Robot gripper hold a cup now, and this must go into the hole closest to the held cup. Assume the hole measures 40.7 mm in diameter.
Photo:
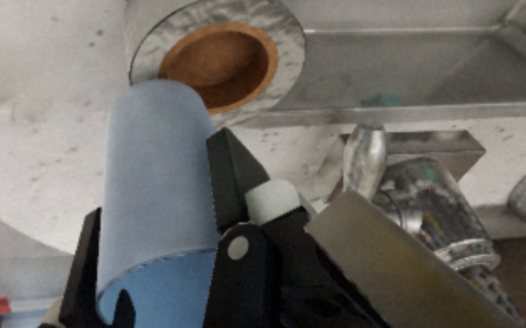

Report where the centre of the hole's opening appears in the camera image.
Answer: (218, 72)

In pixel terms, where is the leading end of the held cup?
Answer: (155, 115)

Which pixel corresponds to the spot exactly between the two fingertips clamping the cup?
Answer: (175, 189)

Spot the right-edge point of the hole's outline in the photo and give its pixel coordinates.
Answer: (269, 58)

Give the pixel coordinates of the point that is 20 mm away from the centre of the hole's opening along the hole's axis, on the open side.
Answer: (232, 109)

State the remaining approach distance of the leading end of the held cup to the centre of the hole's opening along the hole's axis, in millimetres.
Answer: 10 mm

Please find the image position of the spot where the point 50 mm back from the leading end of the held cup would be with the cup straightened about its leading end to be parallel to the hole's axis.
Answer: (179, 241)

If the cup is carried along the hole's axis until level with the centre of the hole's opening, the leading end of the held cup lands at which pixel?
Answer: (152, 96)

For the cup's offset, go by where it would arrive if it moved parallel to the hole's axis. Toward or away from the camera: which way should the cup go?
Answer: Toward the camera

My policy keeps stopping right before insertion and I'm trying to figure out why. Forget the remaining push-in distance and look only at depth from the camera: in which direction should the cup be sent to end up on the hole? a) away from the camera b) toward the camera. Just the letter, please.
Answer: b

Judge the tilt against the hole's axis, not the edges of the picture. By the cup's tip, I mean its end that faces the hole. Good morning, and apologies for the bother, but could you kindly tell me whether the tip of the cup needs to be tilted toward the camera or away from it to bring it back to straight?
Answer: Toward

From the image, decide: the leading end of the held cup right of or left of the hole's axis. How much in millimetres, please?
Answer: left, 28 mm

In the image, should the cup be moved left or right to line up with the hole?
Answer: Right
